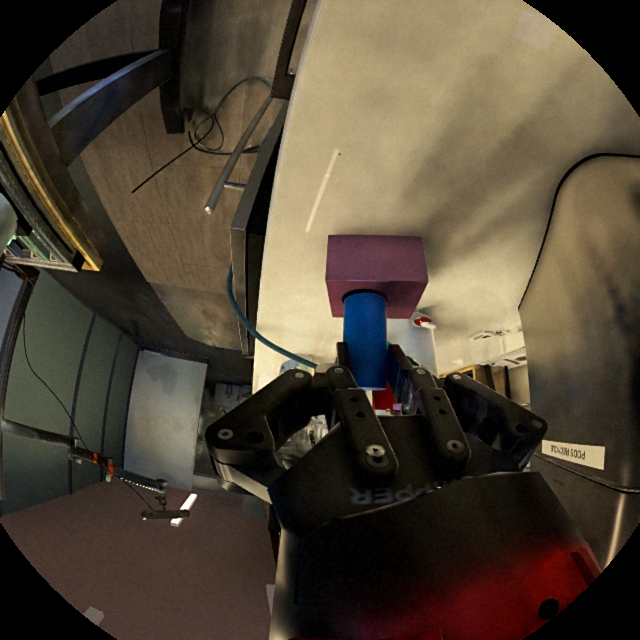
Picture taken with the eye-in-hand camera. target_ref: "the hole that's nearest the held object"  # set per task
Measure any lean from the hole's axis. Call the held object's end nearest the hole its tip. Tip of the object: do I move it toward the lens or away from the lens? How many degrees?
Away from the lens, 3°

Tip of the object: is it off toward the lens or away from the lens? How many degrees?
Toward the lens, 3°

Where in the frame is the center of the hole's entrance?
(364, 299)

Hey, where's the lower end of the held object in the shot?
(365, 301)

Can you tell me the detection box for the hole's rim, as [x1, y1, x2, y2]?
[341, 288, 387, 309]

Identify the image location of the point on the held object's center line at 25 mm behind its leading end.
(364, 335)

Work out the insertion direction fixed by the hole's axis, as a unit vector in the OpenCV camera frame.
[0.07, -0.93, 0.37]

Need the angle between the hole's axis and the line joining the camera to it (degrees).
63°

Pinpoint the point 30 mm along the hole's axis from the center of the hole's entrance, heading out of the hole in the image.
(364, 340)

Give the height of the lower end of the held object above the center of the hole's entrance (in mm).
2.1 mm

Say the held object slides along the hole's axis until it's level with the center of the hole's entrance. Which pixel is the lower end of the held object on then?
(365, 298)

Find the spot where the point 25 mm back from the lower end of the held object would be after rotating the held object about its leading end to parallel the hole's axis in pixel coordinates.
(364, 335)
